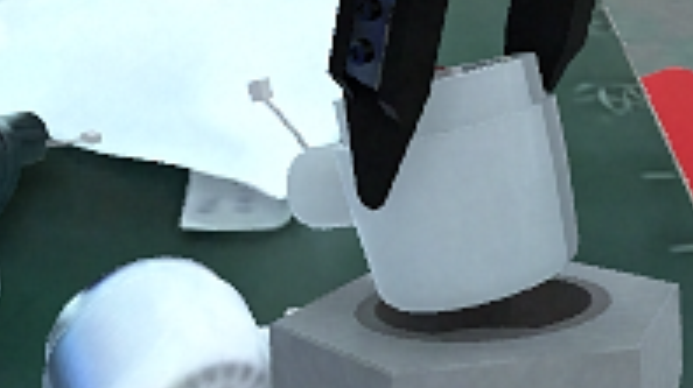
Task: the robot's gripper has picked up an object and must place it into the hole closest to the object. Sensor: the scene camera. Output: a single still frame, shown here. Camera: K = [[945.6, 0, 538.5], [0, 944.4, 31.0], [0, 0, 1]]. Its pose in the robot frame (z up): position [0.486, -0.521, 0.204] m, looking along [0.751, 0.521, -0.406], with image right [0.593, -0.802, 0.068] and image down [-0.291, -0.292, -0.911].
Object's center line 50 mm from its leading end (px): (439, 96)
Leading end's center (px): (482, 277)
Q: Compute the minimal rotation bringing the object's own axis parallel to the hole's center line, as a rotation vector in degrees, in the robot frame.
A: [7, 7, -5]
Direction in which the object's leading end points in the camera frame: [0.23, 0.97, 0.03]
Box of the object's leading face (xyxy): [388, 245, 576, 316]
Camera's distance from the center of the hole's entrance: 26.3 cm
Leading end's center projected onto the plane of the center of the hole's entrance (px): (483, 301)
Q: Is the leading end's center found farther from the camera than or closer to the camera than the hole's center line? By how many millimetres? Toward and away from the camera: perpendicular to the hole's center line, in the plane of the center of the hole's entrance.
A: Can't tell exactly from this view: somewhere between 2 mm closer and 13 mm farther. A closer look or another angle would help.
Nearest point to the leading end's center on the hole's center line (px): (483, 277)
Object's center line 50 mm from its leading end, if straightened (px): (476, 90)
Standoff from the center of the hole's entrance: 6 mm
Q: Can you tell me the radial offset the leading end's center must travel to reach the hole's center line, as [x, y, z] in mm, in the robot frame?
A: [0.0, -0.1, 0.0]
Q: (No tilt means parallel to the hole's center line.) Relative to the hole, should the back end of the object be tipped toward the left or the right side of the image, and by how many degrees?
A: Toward the right side, 11 degrees
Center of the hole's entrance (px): (483, 301)
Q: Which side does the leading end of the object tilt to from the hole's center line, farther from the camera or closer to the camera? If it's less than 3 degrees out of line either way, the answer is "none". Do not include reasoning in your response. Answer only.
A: none
